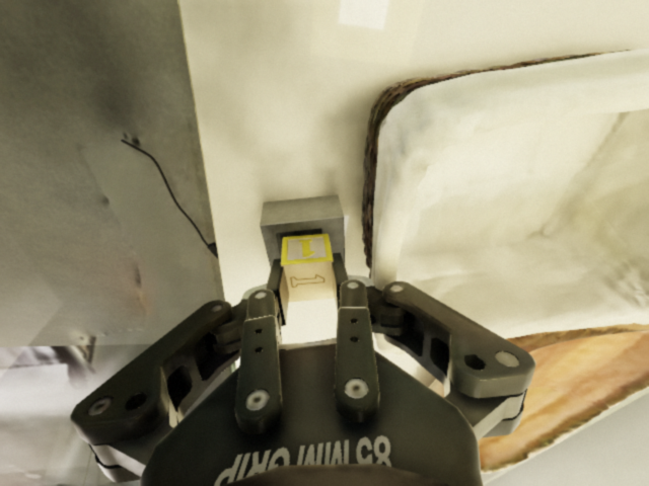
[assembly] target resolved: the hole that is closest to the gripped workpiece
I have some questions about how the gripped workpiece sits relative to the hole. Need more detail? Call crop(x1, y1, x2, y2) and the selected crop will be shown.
crop(260, 210, 370, 320)
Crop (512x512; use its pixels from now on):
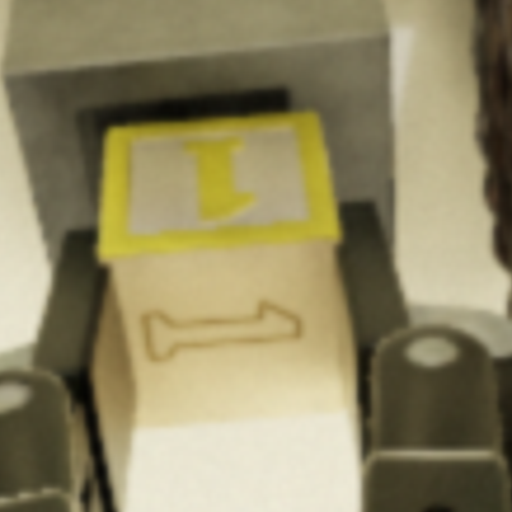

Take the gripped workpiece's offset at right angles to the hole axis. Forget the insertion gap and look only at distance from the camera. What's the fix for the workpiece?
Move it toward the camera.

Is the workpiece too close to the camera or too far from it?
Too far

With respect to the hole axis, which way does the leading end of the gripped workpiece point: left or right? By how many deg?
Right, 1 deg

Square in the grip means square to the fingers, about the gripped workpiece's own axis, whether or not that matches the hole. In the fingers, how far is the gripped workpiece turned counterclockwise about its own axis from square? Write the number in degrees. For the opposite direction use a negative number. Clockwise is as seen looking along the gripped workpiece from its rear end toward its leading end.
-1

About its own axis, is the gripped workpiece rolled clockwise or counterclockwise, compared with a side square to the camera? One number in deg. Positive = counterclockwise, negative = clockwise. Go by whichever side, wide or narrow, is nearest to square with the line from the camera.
2

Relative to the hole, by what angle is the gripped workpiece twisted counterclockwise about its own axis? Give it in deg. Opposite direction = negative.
-2

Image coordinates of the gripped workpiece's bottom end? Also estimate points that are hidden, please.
(220, 203)

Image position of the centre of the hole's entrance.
(195, 183)

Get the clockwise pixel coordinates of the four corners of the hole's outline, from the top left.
(72, 109), (292, 85), (305, 250), (107, 272)

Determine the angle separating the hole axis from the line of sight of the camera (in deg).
39 deg

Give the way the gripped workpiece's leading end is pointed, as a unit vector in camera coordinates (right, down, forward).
[-0.08, -0.55, 0.83]

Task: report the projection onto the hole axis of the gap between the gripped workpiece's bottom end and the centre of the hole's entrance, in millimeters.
2.9 mm

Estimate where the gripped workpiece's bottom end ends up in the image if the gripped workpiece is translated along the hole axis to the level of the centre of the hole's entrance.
(219, 191)

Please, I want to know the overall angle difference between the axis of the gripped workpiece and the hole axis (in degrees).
4 deg
